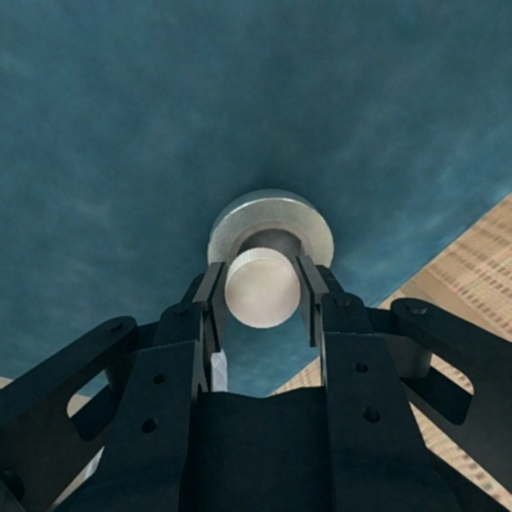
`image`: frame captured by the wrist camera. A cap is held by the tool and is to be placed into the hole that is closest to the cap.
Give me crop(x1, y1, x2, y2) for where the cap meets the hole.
crop(170, 190, 350, 370)
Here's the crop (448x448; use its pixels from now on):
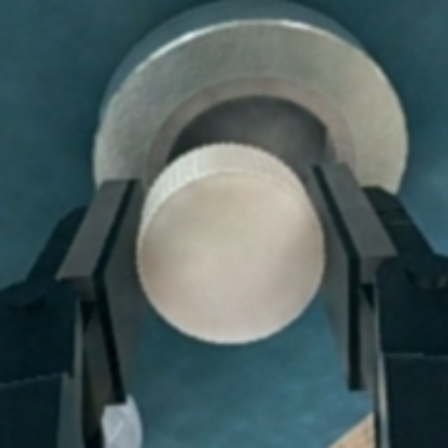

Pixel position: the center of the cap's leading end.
[226, 225]

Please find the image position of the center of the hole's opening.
[251, 173]

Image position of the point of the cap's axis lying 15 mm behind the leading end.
[231, 255]

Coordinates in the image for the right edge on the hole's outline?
[337, 157]

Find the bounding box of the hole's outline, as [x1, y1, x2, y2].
[165, 95, 336, 241]

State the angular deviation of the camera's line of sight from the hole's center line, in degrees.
33.7°

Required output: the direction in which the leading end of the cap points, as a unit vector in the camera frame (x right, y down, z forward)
[-0.03, -0.24, 0.97]

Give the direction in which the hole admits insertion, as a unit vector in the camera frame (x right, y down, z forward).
[-0.07, -0.53, 0.85]

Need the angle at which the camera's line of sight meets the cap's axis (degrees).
19.9°

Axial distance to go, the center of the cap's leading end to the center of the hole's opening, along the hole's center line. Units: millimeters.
14 mm

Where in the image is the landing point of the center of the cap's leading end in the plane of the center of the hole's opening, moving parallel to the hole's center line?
[221, 185]

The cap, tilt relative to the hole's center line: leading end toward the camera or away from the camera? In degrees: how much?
away, 18.1°

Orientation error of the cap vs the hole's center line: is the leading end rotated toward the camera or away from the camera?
away

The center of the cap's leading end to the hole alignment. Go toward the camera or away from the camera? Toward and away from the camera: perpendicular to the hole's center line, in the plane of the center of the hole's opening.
toward

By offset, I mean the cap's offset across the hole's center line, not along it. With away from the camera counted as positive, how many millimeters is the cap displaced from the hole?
2 mm

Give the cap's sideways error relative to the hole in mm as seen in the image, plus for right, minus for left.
-7 mm

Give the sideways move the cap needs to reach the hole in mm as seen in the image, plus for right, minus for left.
+7 mm

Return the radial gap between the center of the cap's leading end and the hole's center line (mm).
7 mm
